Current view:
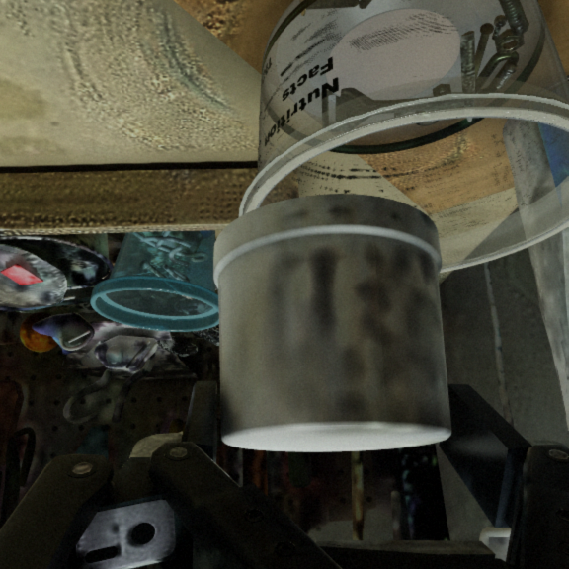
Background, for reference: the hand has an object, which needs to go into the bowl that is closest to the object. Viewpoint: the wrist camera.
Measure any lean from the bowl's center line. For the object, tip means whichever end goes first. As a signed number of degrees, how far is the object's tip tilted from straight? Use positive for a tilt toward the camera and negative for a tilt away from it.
-3°
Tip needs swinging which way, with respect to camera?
Toward the camera.
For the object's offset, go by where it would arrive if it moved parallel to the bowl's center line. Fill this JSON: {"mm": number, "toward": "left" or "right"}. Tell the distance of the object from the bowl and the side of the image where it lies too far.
{"mm": 29.3, "toward": "left"}
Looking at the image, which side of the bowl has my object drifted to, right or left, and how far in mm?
Left, 29.3 mm
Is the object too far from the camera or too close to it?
Too close to the camera, by 7.4 mm.
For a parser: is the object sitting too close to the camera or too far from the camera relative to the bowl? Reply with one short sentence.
It is too close to the camera.
